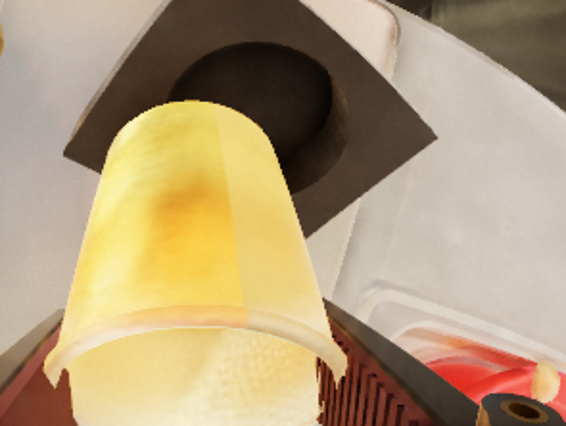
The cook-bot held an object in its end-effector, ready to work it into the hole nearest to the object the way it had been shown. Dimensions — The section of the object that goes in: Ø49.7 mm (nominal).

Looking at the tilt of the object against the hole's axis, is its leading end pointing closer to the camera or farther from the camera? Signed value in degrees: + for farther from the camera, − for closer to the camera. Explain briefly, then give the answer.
Leading end at (191,166)
50 mm back along its center line: (194,312)
If it were straight, that would be at (187,289)
The difference has a component of 26.2 px farther from the camera
At about 3.29 px/mm, that's 26.2 / 3.29 = 8.0 mm
Its back end leans asin(8.0 / 50) = 9° that way, so its leading end points closer to the camera
So: -9

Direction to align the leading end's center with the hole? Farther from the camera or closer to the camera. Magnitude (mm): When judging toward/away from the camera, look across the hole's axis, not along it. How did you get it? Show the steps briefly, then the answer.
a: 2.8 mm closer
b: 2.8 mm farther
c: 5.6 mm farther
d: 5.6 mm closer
Leading end at (191,166), hole at (257,127)
Gap along the axis ≈ 17.4 mm
Pushed straight in, it lands at (192,138)
Its miss has a component of 7.9 px farther from the camera
Scale that way ≈ 2.83 px/mm
Offset = 7.9 / 2.83 = 2.8 mm
So: a

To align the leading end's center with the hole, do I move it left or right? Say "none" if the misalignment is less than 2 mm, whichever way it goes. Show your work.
Leading end at (191,166), hole at (257,127)
Gap along the axis ≈ 17.4 mm
Pushed straight in, it lands at (192,138)
Its miss has a component of 66.5 px left
Scale that way ≈ 3.36 px/mm
Offset = 66.5 / 3.36 = 19.8 mm
So: Right
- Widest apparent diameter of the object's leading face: 166 px
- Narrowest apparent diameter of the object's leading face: 122 px
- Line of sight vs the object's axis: 39°
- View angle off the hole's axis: 26°
